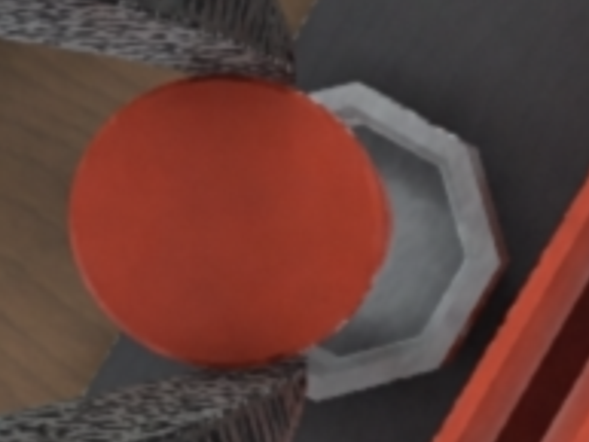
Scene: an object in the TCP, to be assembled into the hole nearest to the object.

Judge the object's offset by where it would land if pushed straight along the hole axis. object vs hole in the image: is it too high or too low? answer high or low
high
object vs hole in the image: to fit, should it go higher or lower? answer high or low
low
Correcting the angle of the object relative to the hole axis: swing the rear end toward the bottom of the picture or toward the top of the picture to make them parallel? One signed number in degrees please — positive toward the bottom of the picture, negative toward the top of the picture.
0.1
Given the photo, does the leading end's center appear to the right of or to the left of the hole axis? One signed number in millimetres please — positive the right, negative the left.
-0.4
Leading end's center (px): [288, 221]
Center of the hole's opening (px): [336, 241]
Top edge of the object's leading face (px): [285, 119]
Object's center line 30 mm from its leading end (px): [235, 222]
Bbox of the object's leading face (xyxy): [179, 119, 394, 322]
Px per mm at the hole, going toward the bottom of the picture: 5.5
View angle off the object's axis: 13.0°
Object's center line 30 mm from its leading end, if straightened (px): [229, 222]
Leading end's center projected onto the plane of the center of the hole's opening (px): [334, 219]
